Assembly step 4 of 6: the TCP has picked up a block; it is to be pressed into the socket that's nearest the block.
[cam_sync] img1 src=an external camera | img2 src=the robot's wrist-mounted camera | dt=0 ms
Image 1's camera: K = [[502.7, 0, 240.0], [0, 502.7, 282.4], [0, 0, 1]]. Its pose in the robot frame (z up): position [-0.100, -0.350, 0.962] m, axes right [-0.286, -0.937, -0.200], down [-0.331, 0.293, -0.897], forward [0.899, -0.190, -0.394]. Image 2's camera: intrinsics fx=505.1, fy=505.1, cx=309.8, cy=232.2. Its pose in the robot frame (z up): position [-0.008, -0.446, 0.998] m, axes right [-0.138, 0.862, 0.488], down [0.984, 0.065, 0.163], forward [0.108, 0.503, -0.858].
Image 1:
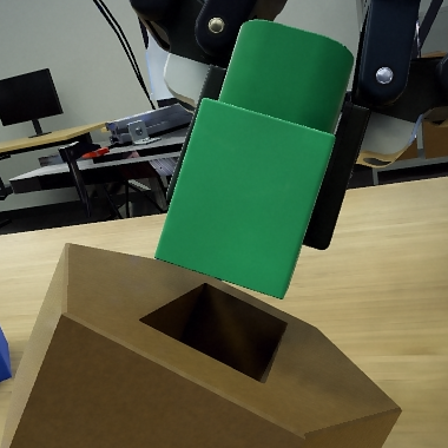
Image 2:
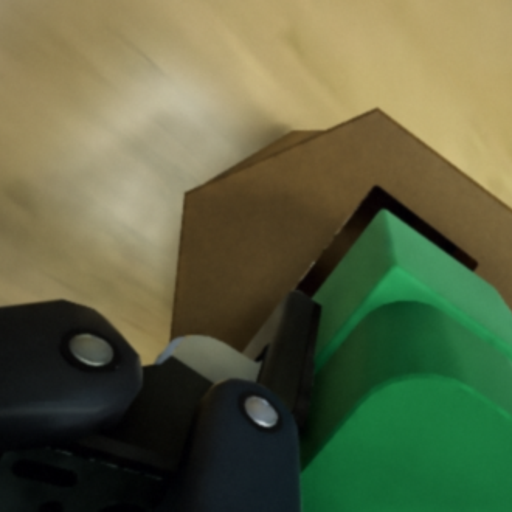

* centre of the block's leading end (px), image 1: (234, 275)
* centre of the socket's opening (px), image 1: (228, 321)
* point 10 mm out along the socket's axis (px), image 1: (242, 291)
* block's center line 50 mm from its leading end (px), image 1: (288, 105)
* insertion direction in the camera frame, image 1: [-0.41, 0.89, 0.20]
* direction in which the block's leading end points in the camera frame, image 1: [-0.30, 0.95, 0.07]
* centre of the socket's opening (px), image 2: (347, 321)
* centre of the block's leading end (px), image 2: (353, 352)
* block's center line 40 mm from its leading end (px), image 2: (350, 478)
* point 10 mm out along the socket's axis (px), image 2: (344, 332)
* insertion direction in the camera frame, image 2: [0.14, -0.09, 0.99]
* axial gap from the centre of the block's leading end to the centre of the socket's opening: 12.7 mm
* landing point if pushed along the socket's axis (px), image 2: (356, 336)
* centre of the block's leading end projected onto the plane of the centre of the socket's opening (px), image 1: (216, 314)

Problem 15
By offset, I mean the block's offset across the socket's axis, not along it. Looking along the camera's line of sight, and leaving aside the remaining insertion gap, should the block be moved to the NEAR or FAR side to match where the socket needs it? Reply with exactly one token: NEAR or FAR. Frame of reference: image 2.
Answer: NEAR

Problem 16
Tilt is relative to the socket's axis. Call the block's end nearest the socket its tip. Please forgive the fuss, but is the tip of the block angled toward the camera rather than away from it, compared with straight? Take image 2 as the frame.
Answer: Yes

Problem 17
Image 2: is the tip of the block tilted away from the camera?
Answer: no

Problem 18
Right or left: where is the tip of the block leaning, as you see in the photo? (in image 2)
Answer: left

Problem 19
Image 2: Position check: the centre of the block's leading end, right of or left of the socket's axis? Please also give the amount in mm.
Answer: right, 2.9 mm

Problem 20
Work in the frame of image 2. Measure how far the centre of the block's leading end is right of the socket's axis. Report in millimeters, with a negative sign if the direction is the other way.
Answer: 2.9

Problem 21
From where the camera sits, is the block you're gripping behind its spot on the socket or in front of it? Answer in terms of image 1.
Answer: Behind
